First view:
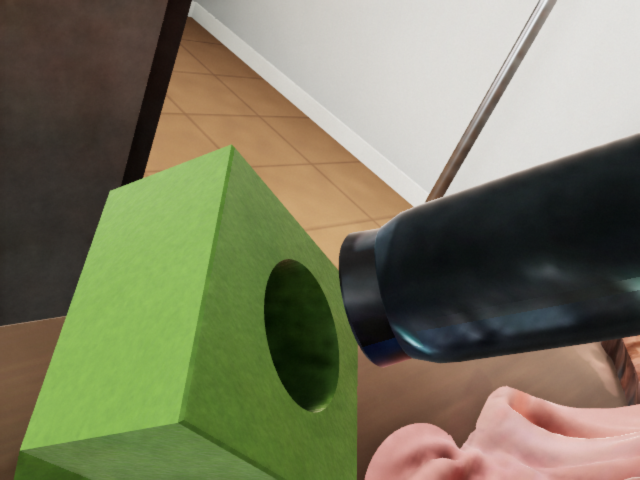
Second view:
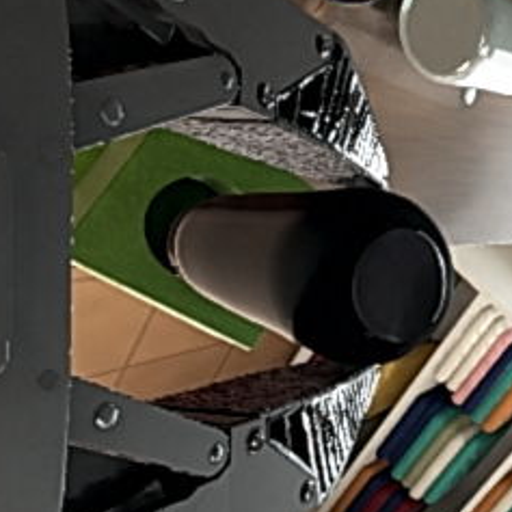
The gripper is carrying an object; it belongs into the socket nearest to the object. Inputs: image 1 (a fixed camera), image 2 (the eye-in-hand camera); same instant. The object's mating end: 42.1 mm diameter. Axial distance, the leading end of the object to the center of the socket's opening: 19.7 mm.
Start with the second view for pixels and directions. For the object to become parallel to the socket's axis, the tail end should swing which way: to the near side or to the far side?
far side

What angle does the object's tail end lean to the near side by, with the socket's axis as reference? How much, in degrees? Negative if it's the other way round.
2
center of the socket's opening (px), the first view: (305, 333)
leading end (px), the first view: (366, 299)
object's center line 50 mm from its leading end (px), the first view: (557, 254)
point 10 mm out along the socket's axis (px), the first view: (337, 326)
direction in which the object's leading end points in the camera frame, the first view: [-0.90, 0.26, 0.36]
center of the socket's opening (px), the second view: (205, 229)
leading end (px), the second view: (221, 246)
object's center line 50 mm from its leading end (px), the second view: (273, 257)
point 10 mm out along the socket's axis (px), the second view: (214, 231)
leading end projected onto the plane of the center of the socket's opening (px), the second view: (202, 242)
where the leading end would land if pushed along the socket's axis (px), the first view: (302, 314)

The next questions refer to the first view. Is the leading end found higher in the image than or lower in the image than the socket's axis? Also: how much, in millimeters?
higher, 5.3 mm

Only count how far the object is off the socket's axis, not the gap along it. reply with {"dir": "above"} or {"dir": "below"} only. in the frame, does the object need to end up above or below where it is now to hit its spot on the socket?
{"dir": "below"}
